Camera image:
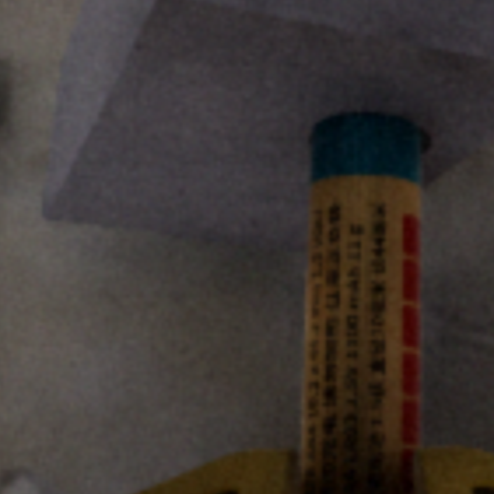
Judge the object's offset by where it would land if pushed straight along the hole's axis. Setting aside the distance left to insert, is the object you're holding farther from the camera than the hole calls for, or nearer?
Nearer

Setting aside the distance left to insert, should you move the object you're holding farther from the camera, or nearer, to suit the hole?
Farther

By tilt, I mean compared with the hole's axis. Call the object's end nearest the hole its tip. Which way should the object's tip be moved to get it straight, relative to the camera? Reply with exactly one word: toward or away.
away

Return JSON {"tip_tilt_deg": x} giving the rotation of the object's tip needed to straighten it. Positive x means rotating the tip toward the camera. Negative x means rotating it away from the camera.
{"tip_tilt_deg": -5}
